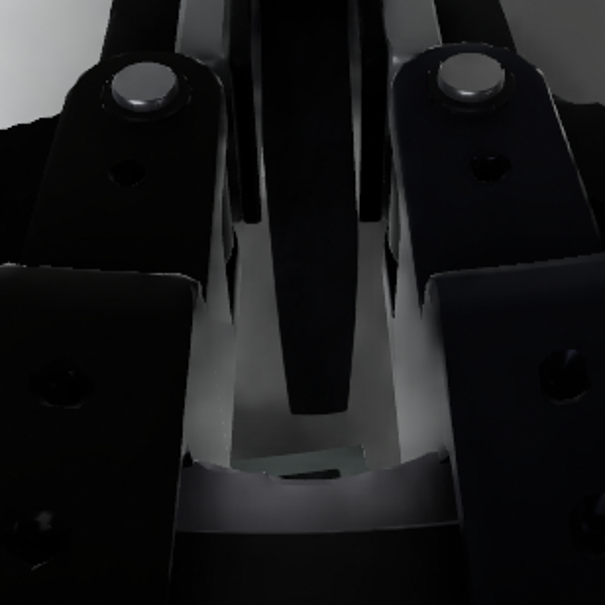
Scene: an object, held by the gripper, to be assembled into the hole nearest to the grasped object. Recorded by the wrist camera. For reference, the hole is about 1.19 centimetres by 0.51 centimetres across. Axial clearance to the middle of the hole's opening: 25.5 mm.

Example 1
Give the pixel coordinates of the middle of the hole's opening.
(309, 483)
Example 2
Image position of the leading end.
(318, 410)
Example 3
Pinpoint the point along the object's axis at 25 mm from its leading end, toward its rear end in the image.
(316, 321)
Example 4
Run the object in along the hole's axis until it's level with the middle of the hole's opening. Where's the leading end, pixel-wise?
(320, 465)
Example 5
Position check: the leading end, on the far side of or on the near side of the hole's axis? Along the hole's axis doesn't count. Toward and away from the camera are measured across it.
Far side
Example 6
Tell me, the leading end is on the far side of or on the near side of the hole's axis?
Far side
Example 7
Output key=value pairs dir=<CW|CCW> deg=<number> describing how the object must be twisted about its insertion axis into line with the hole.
dir=CCW deg=5
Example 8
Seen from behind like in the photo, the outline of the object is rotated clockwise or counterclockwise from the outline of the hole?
clockwise
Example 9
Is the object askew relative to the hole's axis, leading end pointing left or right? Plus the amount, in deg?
0 degrees
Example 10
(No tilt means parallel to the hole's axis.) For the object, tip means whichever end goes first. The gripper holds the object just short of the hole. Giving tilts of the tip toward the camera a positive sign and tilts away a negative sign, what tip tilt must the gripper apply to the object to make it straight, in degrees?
-9°
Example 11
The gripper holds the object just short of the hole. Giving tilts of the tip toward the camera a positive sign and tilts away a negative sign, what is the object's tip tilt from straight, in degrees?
+9°
